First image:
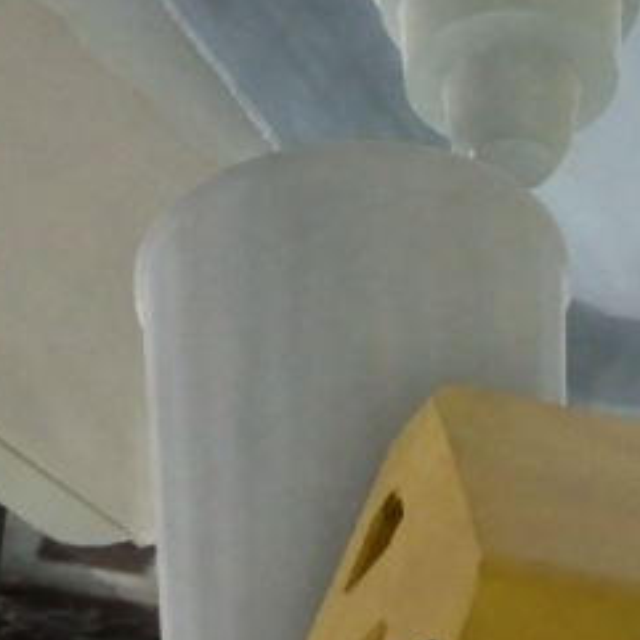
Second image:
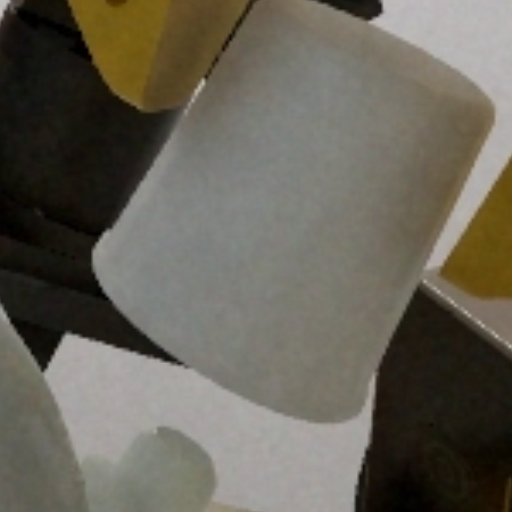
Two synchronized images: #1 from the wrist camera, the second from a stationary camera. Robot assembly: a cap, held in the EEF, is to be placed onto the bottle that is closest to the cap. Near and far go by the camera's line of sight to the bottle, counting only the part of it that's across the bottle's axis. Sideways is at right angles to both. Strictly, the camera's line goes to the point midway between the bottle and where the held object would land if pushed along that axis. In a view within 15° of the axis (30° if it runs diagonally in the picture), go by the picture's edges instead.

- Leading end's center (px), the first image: (351,271)
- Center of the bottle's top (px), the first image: (511,166)
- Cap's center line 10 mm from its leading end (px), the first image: (356,420)
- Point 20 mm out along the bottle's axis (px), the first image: (509,456)
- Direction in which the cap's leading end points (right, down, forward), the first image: [0.00, -0.85, 0.53]
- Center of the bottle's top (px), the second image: (184,446)
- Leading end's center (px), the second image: (220,329)
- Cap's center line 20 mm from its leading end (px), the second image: (323,144)
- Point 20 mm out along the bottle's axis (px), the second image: (291,250)
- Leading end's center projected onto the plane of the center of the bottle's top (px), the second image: (179,403)
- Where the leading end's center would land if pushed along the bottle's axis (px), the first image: (357,159)
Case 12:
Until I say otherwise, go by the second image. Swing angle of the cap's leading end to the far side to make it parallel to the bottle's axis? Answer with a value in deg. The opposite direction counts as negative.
-4
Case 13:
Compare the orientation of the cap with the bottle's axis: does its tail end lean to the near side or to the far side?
Near side
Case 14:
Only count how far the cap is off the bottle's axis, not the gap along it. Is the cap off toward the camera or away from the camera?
away from the camera
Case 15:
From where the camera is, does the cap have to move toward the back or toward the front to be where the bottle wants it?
front
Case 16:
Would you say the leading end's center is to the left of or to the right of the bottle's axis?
Left
